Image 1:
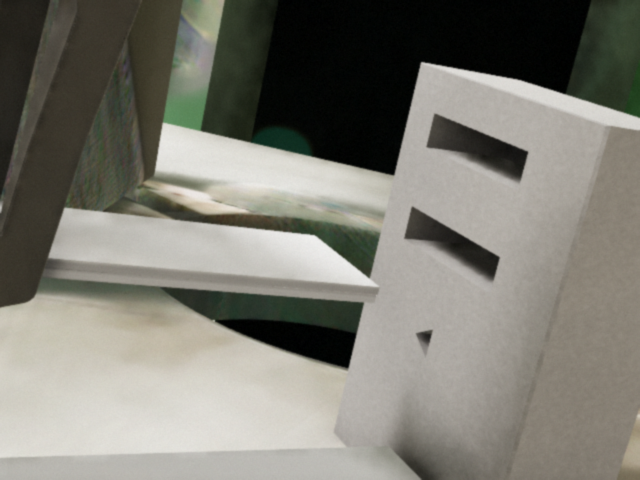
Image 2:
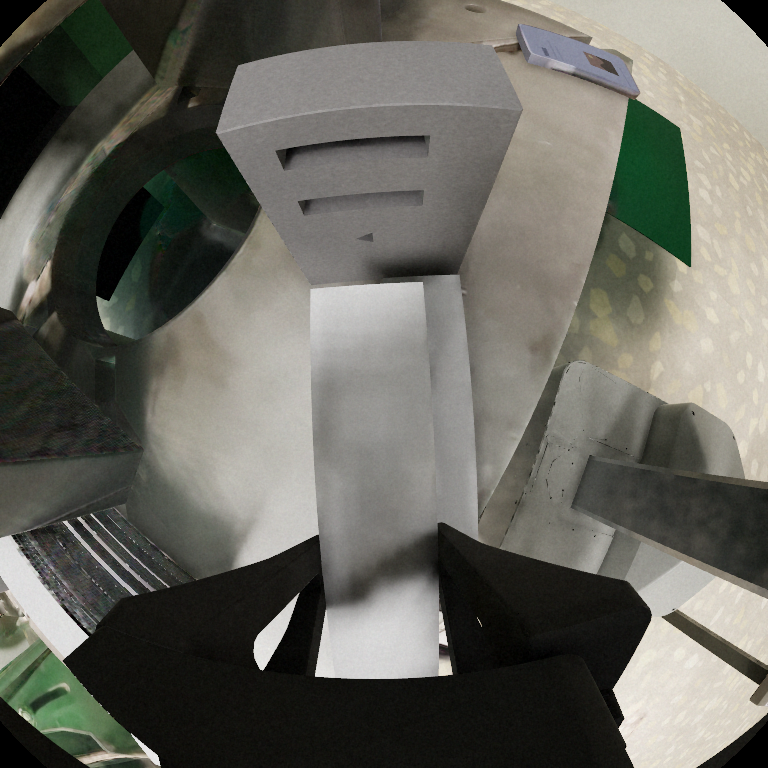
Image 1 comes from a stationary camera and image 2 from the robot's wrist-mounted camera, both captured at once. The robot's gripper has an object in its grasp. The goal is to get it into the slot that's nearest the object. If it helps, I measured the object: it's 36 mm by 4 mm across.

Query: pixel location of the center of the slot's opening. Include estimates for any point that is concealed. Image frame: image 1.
(448, 247)
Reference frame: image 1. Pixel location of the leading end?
(343, 267)
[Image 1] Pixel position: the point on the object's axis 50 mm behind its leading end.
(145, 248)
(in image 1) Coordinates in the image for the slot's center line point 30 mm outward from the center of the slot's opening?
(345, 238)
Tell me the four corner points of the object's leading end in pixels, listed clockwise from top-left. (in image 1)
(314, 235), (379, 287), (375, 303), (311, 250)
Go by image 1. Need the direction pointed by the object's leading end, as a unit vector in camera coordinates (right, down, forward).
[0.88, 0.10, 0.47]
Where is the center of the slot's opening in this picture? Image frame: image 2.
(361, 201)
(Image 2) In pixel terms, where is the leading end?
(366, 287)
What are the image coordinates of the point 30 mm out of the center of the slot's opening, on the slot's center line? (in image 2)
(365, 281)
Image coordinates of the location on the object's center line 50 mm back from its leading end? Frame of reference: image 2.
(373, 445)
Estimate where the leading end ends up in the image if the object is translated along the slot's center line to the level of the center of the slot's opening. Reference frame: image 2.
(363, 213)
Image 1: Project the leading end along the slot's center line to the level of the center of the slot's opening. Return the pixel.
(441, 273)
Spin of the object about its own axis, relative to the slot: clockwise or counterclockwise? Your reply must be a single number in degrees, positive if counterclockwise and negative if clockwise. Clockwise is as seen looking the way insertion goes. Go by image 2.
-1
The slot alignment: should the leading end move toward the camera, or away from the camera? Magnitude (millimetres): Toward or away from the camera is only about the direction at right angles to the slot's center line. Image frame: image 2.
toward, 7.2 mm
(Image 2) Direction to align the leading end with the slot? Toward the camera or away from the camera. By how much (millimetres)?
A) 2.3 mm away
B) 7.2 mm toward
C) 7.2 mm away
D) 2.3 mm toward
B
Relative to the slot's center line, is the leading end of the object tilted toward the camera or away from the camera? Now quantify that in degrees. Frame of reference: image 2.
away, 1 deg
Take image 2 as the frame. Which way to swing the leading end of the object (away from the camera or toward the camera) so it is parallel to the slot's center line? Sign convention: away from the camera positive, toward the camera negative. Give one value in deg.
-1
